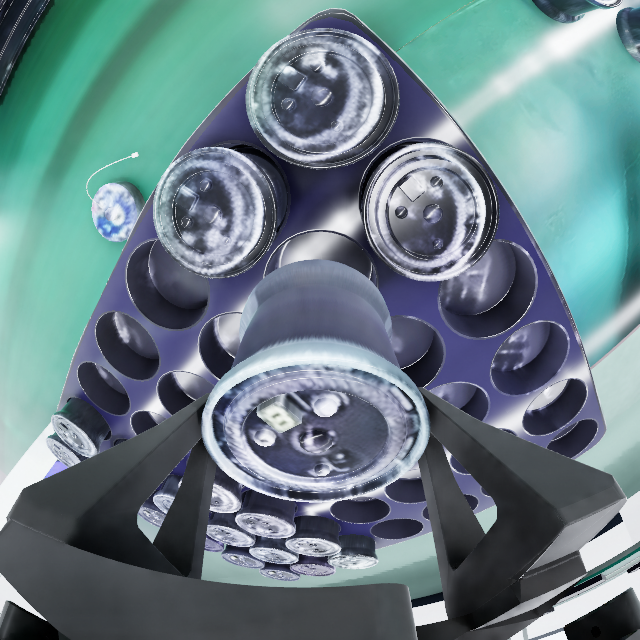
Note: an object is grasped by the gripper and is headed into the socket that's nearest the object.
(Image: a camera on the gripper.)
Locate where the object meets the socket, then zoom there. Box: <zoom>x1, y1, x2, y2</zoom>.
<zoom>170, 210, 500, 540</zoom>
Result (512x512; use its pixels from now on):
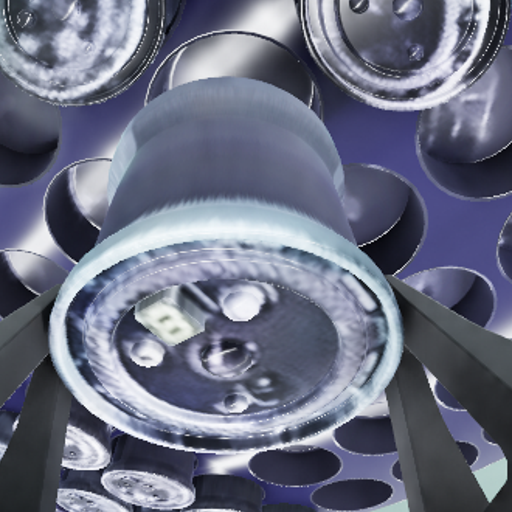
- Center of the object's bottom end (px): (226, 182)
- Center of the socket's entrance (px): (233, 118)
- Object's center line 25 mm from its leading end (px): (226, 230)
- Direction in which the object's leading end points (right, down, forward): [-0.01, -0.50, 0.86]
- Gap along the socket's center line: 58.9 mm
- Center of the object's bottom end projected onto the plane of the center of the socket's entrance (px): (239, 109)
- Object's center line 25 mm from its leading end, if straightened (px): (217, 229)
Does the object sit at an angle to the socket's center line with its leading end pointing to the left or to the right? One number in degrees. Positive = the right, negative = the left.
-5
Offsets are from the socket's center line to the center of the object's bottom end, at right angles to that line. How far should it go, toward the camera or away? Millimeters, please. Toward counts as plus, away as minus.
-4.6 mm
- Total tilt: 5 degrees
